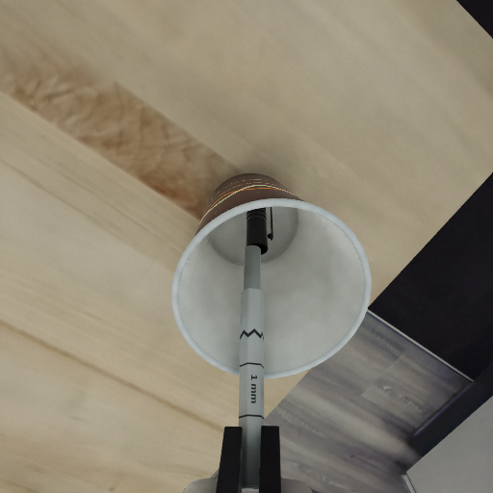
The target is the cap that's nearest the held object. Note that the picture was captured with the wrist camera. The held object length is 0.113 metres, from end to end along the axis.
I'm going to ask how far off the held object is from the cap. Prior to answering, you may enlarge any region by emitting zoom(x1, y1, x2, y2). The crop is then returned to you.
zoom(210, 210, 310, 310)
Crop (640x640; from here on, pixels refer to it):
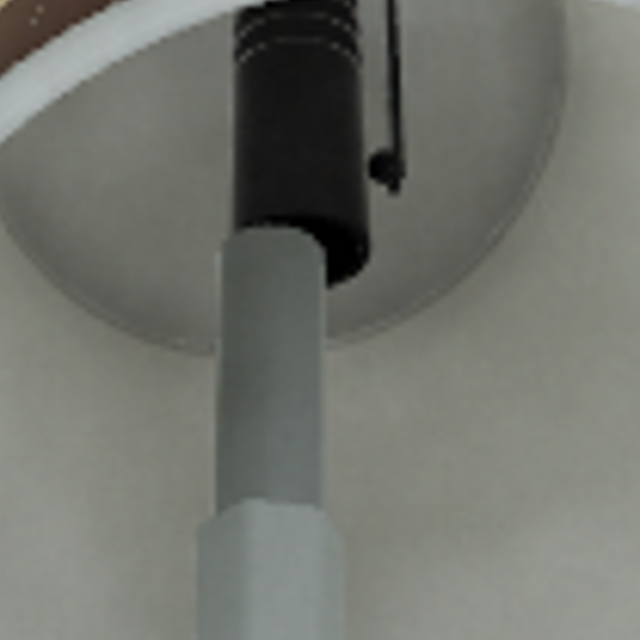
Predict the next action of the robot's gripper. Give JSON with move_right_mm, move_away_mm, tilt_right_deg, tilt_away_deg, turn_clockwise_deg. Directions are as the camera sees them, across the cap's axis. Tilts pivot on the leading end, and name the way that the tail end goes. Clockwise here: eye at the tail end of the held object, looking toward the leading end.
{"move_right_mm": 2.5, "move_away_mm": 3.1, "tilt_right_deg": 1, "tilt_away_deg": 0, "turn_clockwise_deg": 0}
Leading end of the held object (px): [270, 255]
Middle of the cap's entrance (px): [300, 253]
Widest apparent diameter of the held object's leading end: 105 px
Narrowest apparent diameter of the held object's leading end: 60 px
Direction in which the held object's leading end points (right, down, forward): [0.01, -0.82, 0.58]
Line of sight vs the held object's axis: 55°
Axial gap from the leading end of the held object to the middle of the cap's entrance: 2.4 mm
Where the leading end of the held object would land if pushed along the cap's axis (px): [270, 233]
